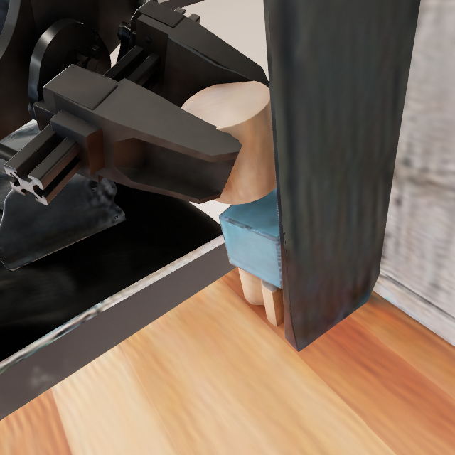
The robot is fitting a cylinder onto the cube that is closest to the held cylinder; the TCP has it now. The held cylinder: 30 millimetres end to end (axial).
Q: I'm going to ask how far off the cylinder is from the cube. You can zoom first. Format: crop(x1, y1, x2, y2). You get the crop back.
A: crop(160, 60, 410, 310)
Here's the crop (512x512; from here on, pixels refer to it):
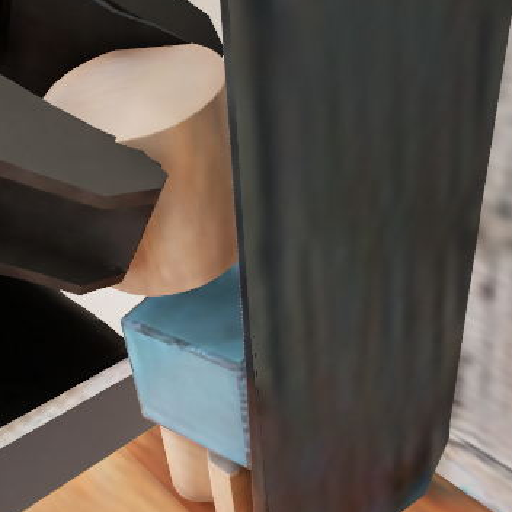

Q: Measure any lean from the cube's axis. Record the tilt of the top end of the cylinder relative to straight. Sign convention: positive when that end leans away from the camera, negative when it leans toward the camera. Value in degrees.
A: -5°

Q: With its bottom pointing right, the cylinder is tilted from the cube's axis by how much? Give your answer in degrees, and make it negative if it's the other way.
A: +3

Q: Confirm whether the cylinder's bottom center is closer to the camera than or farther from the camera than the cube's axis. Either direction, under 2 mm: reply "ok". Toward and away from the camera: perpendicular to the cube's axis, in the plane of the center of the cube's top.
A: closer
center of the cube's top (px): (222,298)
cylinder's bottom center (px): (169,240)
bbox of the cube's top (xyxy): [115, 239, 331, 371]
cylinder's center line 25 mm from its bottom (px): (137,115)
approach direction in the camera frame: [0.17, 0.75, 0.64]
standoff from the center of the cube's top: 16.7 mm
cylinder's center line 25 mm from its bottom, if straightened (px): (146,107)
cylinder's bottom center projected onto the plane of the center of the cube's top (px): (181,312)
